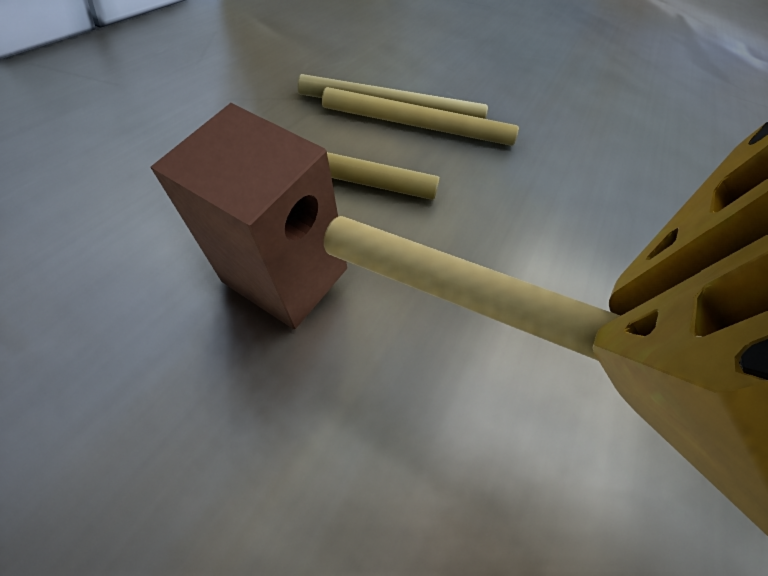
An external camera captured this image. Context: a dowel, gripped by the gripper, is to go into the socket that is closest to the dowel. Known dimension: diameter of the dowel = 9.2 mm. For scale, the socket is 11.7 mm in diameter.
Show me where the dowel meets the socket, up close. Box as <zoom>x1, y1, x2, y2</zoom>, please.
<zoom>220, 90, 500, 370</zoom>
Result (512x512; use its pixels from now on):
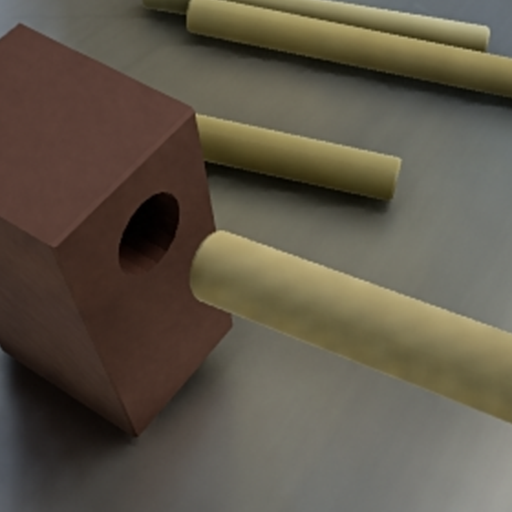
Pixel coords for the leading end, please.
(208, 264)
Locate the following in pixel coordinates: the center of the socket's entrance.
(150, 235)
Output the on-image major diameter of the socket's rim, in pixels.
93
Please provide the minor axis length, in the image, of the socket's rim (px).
48
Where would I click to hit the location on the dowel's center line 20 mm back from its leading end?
(351, 318)
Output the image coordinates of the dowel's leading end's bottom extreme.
(194, 298)
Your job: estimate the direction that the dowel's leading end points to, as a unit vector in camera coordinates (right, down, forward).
[-0.87, -0.35, 0.34]
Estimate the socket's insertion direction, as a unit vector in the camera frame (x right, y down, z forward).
[-0.82, -0.47, 0.31]
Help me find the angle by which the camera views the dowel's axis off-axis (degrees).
62
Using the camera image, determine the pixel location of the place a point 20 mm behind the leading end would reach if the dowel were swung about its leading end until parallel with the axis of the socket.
(343, 339)
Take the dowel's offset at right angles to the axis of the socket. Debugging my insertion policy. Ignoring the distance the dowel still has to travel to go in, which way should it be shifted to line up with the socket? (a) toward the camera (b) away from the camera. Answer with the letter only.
a
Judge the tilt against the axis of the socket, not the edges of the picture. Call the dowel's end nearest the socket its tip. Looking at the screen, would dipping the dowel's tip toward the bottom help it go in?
No
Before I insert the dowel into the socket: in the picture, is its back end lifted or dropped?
Lifted
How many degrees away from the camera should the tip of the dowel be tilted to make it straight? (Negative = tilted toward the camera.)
-2°
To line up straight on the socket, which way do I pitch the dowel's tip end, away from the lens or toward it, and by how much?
Toward the lens, 2°
